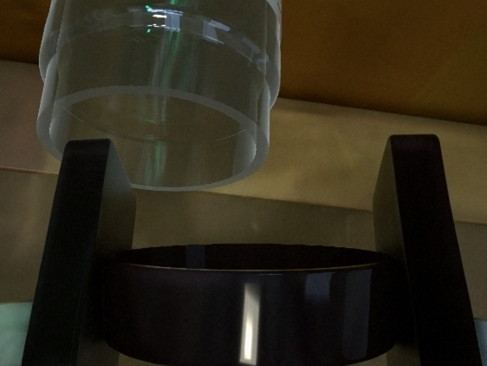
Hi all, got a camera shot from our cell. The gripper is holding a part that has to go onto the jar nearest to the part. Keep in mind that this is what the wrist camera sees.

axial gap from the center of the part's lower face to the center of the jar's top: 17.6 mm
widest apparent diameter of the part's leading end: 295 px
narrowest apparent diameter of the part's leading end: 28 px
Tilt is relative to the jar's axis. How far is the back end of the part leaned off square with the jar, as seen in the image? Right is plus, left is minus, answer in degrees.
4°
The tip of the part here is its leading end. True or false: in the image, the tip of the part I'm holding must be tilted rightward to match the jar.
True
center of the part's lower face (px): (247, 253)
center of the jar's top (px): (153, 147)
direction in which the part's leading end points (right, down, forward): [0.00, -1.00, 0.04]
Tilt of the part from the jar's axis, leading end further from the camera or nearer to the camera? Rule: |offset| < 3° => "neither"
nearer
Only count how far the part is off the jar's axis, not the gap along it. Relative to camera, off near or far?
Near
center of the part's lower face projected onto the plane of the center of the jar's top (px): (250, 151)
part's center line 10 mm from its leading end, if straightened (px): (245, 319)
